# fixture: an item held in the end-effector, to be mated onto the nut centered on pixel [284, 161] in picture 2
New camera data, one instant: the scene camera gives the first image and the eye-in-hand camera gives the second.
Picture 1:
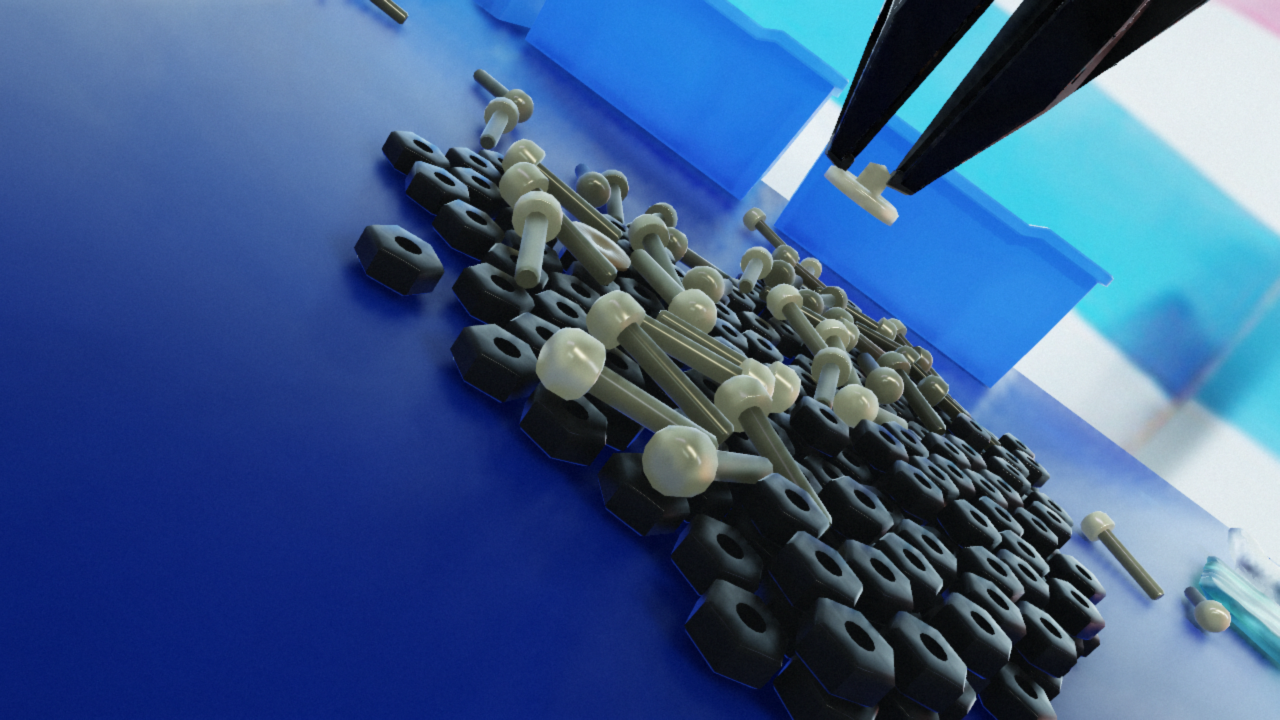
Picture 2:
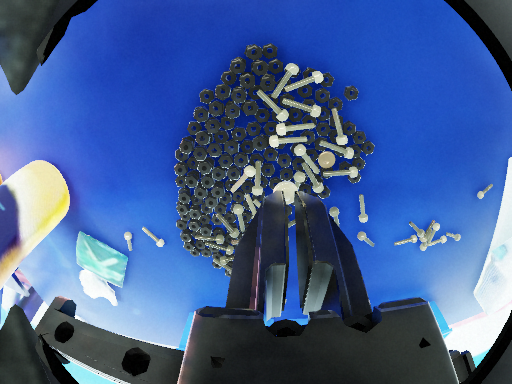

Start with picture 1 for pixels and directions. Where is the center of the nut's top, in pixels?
(732, 351)
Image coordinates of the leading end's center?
(857, 200)
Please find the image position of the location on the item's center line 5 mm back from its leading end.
(881, 170)
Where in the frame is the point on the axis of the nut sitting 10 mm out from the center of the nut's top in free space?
(776, 296)
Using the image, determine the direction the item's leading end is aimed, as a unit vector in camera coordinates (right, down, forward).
[-0.57, 0.75, 0.34]
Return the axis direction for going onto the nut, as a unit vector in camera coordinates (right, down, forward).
[-0.56, 0.76, 0.33]
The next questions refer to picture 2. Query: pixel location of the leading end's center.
(285, 192)
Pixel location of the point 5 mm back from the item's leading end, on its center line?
(286, 197)
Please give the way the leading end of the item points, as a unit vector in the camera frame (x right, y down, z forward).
[0.05, -0.46, 0.89]
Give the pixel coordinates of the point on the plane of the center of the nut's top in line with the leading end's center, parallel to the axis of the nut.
(282, 170)
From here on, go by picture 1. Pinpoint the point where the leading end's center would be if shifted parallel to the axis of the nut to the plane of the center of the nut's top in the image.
(741, 346)
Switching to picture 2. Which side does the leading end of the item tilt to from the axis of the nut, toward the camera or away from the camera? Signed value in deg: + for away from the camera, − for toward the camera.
1
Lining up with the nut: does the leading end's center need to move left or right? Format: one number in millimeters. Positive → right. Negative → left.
2.2
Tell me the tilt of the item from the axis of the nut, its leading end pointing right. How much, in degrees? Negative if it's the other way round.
0
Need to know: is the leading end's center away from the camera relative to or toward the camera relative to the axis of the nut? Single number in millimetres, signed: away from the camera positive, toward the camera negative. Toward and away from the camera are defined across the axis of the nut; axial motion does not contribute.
5.0
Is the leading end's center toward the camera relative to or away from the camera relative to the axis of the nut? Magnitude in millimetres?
Away, 5.0 mm
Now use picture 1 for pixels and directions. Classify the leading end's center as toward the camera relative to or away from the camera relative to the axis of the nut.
Away
